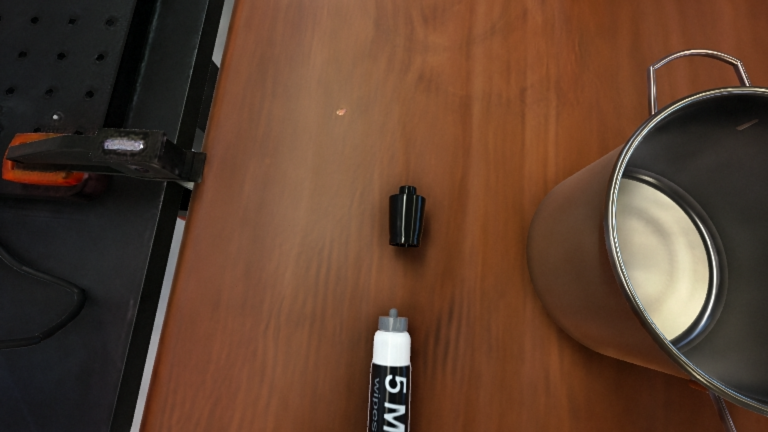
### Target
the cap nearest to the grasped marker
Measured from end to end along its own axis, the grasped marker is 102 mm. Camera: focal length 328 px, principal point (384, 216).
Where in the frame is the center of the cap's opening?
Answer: (404, 245)
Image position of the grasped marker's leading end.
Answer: (393, 308)
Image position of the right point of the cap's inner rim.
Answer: (419, 246)
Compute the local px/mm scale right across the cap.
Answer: 2.1
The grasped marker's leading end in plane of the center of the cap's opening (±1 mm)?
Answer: no
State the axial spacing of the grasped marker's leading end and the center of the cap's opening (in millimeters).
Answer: 29.1 mm
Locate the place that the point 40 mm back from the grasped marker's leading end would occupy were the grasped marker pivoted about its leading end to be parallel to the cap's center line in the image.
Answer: (387, 404)
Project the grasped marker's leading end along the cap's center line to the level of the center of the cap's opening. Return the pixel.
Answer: (397, 245)
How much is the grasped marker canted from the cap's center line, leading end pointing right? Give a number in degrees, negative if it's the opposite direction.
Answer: -1
